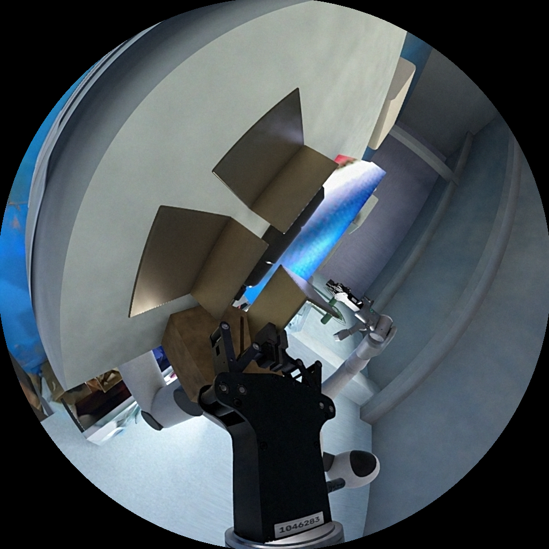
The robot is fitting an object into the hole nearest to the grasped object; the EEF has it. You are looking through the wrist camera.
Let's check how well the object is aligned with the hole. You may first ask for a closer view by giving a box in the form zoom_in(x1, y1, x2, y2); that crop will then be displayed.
zoom_in(200, 240, 350, 390)
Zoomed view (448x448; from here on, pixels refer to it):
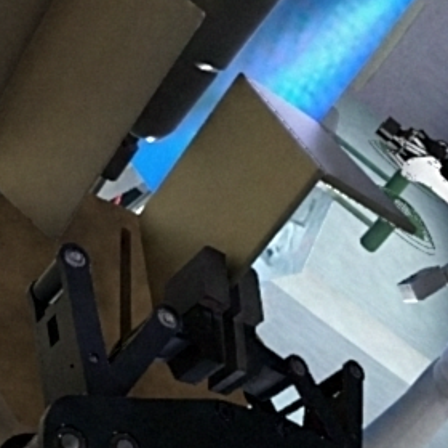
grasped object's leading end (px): x=149, y=279
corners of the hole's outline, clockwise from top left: x=120, y=226, x=130, y=230, x=133, y=412, x=120, y=409
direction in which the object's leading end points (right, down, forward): [-0.57, 0.80, 0.17]
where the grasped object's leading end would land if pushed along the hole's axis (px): x=134, y=298
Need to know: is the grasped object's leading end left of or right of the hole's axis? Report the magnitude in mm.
0.3 mm right
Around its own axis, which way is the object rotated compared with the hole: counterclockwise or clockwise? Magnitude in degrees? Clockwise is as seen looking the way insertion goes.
1 degree clockwise
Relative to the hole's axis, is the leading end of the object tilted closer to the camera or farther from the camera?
closer
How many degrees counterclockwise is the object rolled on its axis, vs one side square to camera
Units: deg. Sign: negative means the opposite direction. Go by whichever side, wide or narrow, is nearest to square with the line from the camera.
26
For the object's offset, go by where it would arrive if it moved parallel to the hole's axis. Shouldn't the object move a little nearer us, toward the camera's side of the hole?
Yes
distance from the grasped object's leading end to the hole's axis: 6.6 mm
